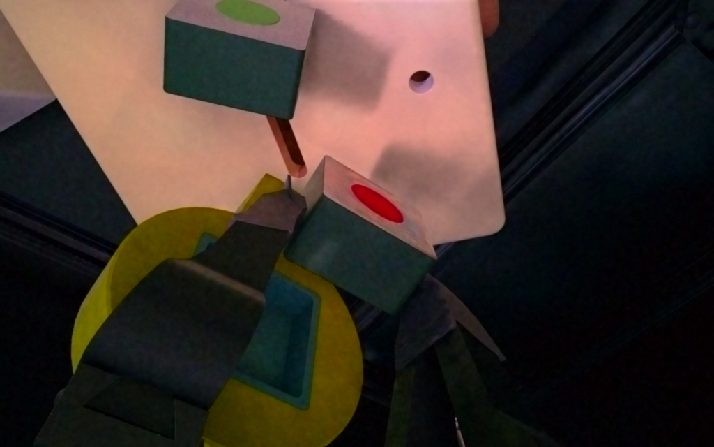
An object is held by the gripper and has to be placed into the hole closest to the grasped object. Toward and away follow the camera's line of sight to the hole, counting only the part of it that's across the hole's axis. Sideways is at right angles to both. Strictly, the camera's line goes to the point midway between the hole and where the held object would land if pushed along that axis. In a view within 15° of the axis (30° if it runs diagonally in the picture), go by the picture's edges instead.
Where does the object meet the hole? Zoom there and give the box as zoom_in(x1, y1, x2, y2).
zoom_in(140, 80, 480, 420)
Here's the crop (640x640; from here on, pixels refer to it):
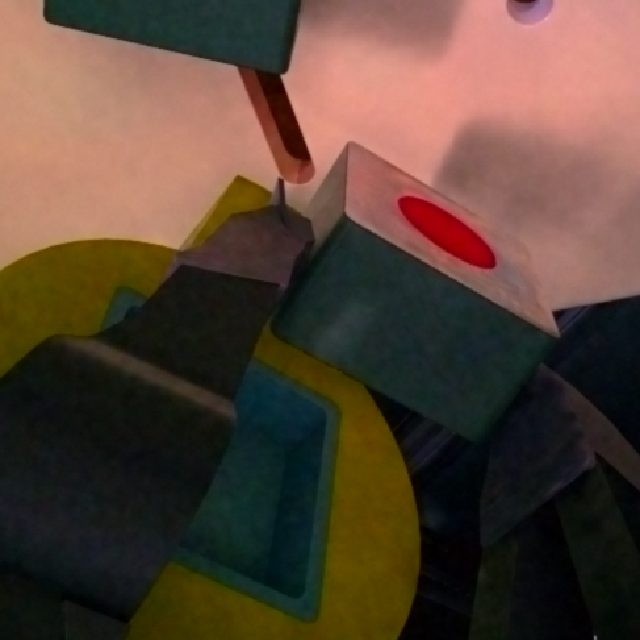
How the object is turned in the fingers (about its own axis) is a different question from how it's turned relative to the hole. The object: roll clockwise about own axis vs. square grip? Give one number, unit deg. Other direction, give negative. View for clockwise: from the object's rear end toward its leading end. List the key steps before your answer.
Across its leading end, its midline runs from (276, 281) to (469, 387)
Square in the fingers, that would run from (276, 283) to (468, 385)
So it's rolled about 2° clockwise
Answer: +2
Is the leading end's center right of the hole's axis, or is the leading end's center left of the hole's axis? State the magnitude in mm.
Right, 6.3 mm
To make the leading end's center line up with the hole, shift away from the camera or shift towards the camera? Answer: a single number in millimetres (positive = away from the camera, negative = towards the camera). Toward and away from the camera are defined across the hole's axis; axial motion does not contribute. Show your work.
Leading end at (375, 336), hole at (212, 444)
Gap along the axis ≈ 20.8 mm
Pushed straight in, it lands at (303, 406)
Its miss has a component of 90.6 px away from the camera
Scale that way ≈ 4.14 px/mm
Offset = 90.6 / 4.14 = 21.9 mm
Answer: -21.9
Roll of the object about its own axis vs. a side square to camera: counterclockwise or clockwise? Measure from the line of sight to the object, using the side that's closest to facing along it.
Counterclockwise
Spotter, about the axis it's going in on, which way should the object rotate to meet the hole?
Counterclockwise
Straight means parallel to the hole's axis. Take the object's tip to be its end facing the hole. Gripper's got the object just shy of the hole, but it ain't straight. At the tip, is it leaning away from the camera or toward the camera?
Toward
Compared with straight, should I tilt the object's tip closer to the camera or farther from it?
Farther from the camera.
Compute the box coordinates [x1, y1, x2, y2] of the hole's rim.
[58, 301, 327, 603]
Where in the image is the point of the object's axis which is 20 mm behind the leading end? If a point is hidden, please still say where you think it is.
(442, 238)
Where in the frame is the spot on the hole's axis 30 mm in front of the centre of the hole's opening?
(323, 329)
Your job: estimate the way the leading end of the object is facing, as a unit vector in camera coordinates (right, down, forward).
[-0.54, 0.78, 0.32]
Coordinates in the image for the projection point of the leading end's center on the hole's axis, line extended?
(286, 367)
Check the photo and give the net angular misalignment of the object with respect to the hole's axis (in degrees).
14 degrees
